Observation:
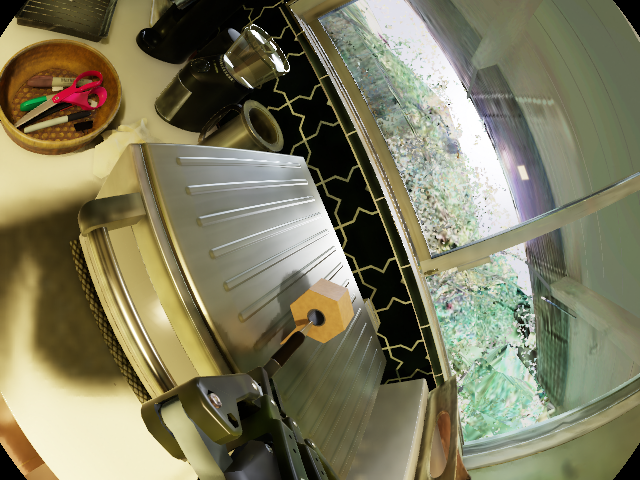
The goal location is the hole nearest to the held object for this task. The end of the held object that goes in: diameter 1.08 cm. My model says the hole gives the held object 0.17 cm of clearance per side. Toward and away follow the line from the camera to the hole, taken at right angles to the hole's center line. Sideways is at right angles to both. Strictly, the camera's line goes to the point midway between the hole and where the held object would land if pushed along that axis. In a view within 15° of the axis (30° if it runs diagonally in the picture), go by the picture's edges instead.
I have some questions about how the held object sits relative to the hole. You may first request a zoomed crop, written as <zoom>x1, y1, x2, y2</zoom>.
<zoom>280, 270, 380, 370</zoom>
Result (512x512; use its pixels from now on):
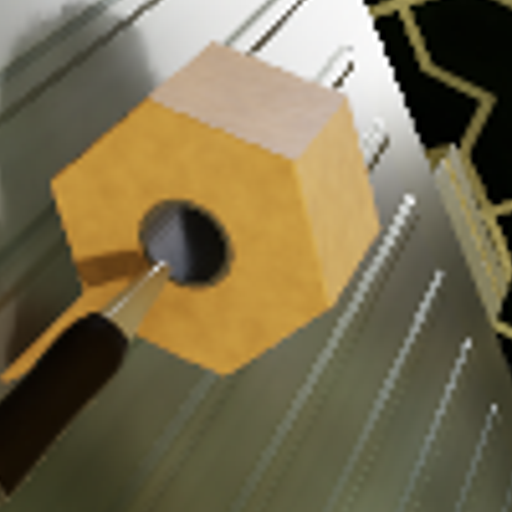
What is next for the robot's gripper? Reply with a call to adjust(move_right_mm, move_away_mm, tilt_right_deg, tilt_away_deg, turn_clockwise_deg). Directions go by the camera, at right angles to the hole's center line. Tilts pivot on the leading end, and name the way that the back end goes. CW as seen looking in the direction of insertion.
adjust(0.1, -2.8, -1, -20, 0)
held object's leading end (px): x=165, y=266
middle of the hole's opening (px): x=185, y=244
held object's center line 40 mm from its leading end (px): x=10, y=440
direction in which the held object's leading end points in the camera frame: [0.54, -0.45, 0.71]
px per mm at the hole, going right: 6.2
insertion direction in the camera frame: [0.38, -0.20, 0.90]
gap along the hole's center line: 4.2 mm
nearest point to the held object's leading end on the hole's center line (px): x=175, y=256
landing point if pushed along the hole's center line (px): x=175, y=254
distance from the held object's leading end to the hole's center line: 2.8 mm
